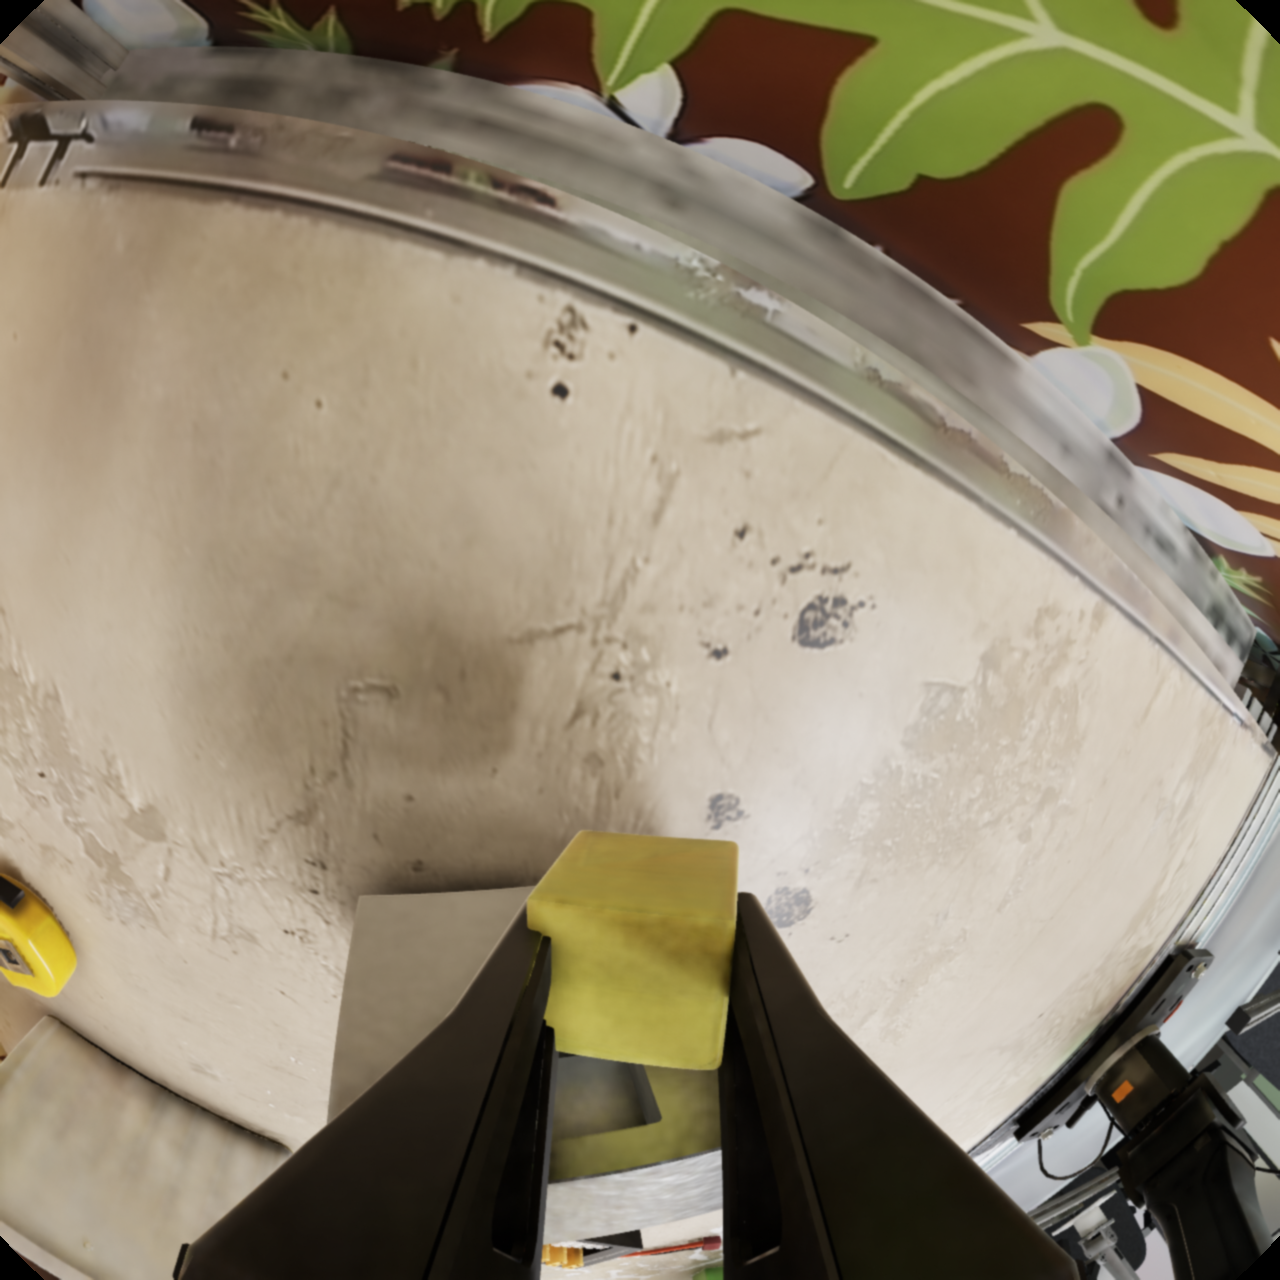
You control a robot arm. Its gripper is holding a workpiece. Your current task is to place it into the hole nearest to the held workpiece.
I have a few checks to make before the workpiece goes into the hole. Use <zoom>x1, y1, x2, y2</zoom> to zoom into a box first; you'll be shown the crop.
<zoom>230, 640, 870, 1280</zoom>
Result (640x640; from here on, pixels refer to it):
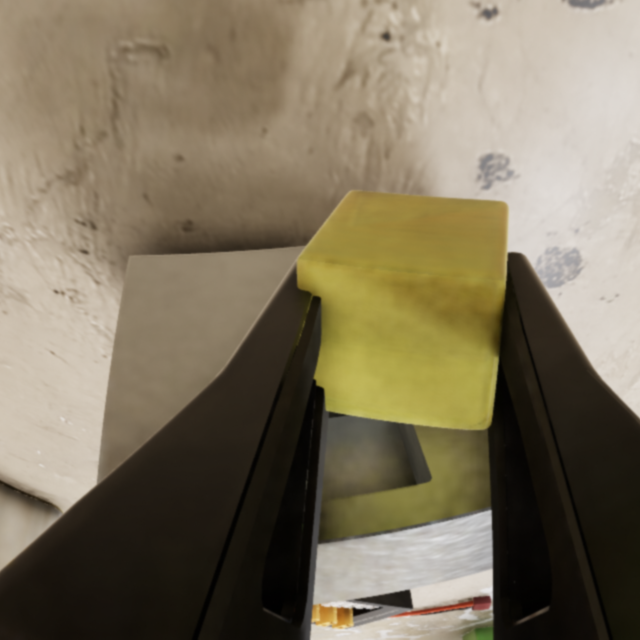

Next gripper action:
Swing the workpiece's back end 13 deg to the near side, pivoting on its leading end. Turn it 25 deg counterclockwise, as seen from its back end. Move the workpiece 15 mm left and 1 mm to the near side. Then guide it straight in.

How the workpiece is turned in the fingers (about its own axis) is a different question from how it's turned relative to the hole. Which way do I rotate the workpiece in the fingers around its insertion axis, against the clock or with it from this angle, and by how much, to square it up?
Against the clock, 10°
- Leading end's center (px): [411, 371]
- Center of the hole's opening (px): [334, 432]
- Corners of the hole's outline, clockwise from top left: [249, 382], [393, 365], [433, 481], [263, 506]
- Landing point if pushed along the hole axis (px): [407, 429]
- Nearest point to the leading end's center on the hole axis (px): [328, 373]
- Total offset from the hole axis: 15 mm
